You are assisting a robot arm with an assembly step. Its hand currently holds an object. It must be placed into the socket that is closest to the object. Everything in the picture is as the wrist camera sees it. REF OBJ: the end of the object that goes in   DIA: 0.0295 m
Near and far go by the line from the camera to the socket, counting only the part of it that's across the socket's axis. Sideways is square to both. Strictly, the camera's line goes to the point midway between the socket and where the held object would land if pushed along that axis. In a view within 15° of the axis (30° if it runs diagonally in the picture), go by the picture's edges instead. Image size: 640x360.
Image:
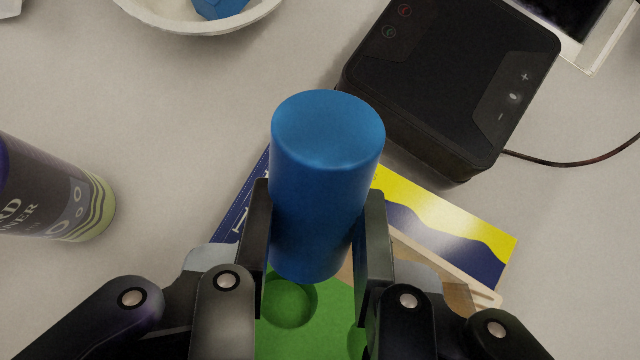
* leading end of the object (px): x=306, y=247
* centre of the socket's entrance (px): x=287, y=297
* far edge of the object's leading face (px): x=321, y=216
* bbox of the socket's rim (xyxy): [256, 267, 317, 328]
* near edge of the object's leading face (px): x=288, y=282
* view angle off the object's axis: 32 degrees
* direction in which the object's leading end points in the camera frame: [-0.12, 0.64, 0.76]
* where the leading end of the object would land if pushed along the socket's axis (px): x=275, y=310

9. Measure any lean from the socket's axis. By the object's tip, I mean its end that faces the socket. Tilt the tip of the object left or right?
Left

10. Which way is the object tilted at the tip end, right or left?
Right

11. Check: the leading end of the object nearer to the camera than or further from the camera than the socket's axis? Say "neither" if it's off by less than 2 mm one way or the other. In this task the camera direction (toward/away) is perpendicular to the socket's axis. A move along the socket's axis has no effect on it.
nearer
